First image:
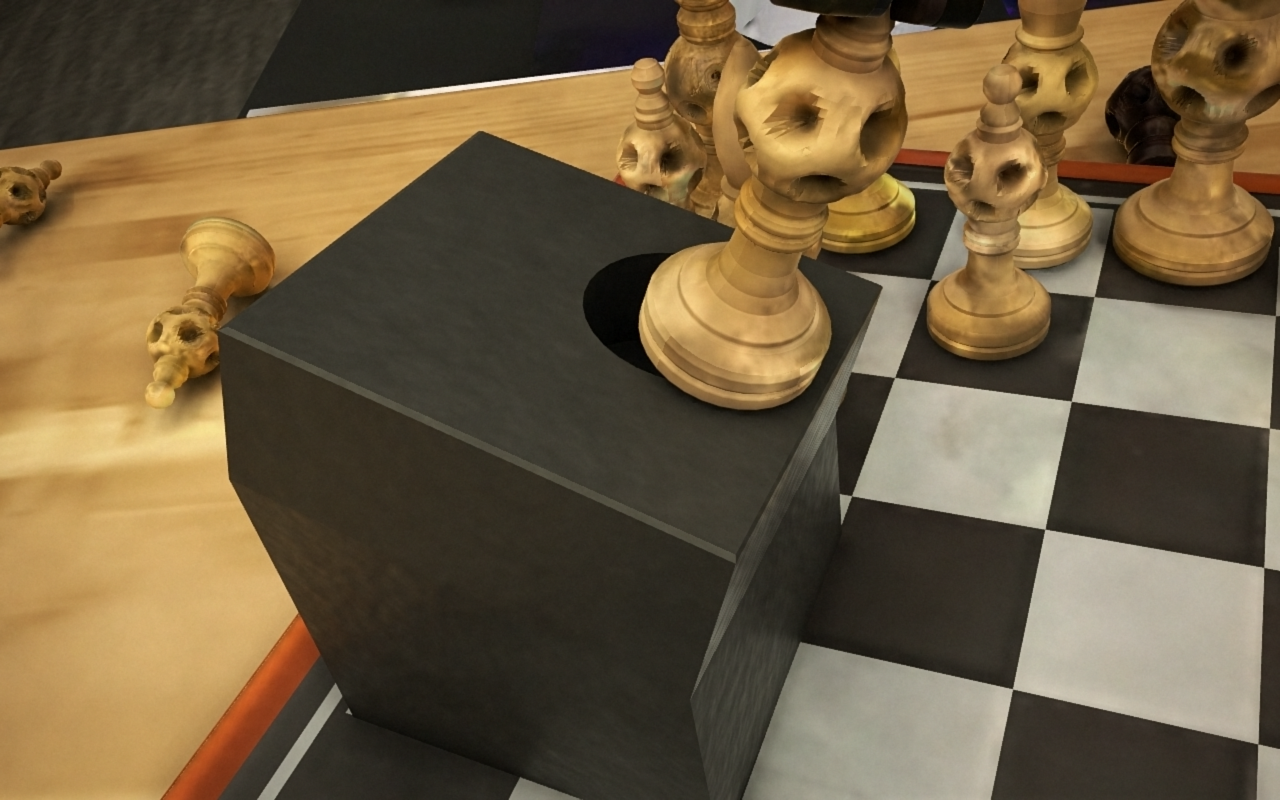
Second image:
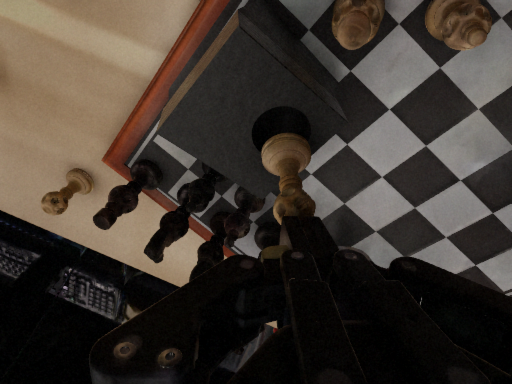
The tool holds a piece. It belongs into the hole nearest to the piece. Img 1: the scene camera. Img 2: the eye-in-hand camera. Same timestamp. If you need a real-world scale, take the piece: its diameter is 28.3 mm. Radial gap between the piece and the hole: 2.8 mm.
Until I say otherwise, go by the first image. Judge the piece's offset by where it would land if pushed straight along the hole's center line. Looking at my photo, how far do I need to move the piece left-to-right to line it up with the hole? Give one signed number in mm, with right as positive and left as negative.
-6.9 mm

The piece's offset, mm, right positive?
6.9 mm

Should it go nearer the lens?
No

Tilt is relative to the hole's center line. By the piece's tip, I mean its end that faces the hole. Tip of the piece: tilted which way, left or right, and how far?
4° to the left

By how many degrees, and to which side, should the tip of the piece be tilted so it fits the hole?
4° to the right

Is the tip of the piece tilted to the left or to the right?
The tip is tilted to the left.

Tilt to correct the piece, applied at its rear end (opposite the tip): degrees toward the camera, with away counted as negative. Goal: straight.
-8°

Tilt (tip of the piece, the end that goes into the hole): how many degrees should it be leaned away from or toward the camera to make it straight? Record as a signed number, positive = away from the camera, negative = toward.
-8°

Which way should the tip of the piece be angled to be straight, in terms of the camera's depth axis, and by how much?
Toward the camera, 8°
